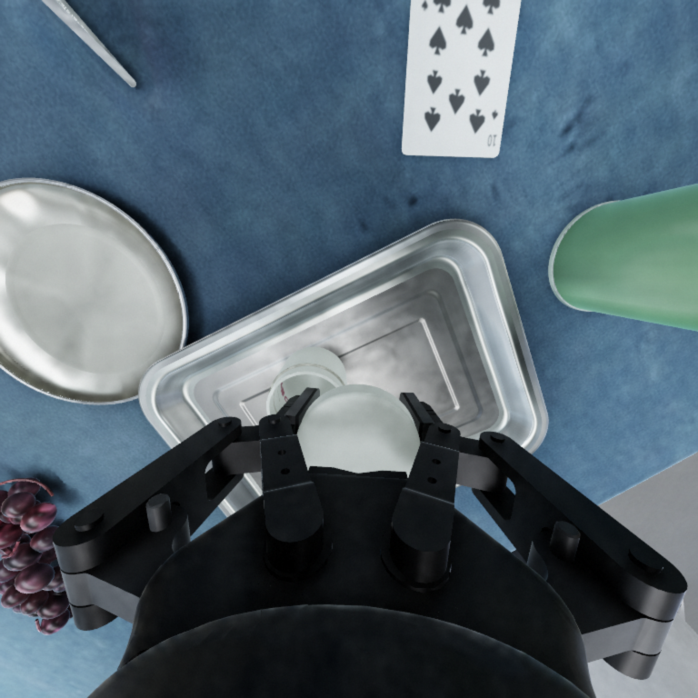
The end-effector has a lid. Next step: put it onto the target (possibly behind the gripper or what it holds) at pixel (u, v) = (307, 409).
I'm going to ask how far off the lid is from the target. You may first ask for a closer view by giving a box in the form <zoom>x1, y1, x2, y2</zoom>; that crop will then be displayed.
<zoom>230, 270, 490, 530</zoom>
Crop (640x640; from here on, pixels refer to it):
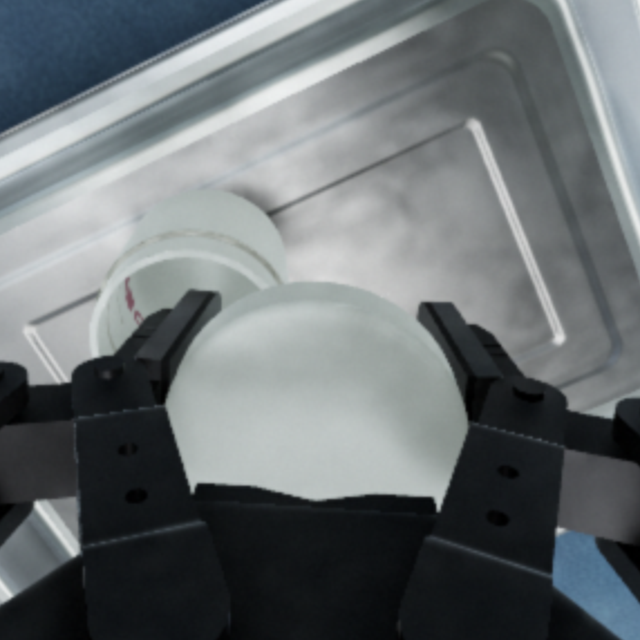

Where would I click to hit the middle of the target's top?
[189, 342]

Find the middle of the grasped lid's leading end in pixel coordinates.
[314, 415]

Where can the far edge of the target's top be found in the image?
[186, 427]

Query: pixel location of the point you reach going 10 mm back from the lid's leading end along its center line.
[313, 447]

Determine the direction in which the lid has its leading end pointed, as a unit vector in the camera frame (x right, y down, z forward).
[0.05, -0.23, 0.97]

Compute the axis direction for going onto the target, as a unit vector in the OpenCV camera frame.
[-0.03, -0.30, 0.95]

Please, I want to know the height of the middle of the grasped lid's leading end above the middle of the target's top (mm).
29.8 mm

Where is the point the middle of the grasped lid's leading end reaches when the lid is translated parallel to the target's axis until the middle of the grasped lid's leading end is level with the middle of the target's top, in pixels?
[306, 335]

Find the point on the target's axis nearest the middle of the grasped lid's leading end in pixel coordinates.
[171, 424]

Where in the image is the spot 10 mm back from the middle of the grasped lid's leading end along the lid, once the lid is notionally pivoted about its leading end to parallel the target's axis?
[318, 450]

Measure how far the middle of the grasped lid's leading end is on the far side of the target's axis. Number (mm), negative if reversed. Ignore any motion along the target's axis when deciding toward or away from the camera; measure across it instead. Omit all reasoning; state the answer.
-3.5

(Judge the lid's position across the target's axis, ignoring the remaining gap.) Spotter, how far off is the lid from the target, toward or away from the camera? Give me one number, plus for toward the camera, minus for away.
+3.5 mm

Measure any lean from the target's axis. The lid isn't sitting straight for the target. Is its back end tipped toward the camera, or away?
Toward

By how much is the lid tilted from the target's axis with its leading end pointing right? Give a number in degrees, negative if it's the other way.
+5

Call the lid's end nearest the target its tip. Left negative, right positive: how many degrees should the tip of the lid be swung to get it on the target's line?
-5°
